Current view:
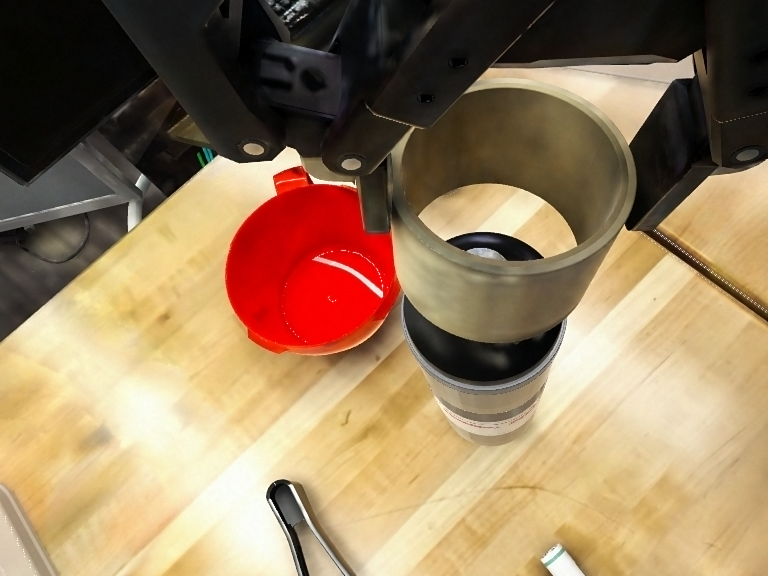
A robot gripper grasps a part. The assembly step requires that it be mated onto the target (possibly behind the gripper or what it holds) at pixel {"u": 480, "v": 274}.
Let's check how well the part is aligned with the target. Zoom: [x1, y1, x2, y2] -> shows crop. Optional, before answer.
[370, 90, 650, 370]
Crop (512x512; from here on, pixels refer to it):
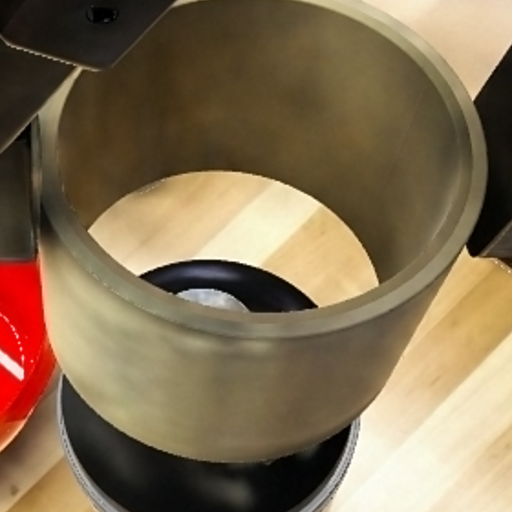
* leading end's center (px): (221, 298)
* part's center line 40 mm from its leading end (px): (247, 163)
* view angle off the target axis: 22 degrees
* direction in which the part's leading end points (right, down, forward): [0.07, 0.44, 0.89]
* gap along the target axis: 27.2 mm
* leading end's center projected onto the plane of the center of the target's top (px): (221, 352)

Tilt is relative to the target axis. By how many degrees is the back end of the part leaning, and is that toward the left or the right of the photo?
6°, toward the right.

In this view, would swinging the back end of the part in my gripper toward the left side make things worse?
No

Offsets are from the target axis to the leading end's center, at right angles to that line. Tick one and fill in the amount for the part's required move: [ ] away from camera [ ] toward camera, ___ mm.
Away from camera, 3.4 mm

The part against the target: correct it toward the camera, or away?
away

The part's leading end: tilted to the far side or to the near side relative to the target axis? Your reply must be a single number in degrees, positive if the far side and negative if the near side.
-6

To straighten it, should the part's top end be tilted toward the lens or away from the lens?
Toward the lens, 6 degrees.
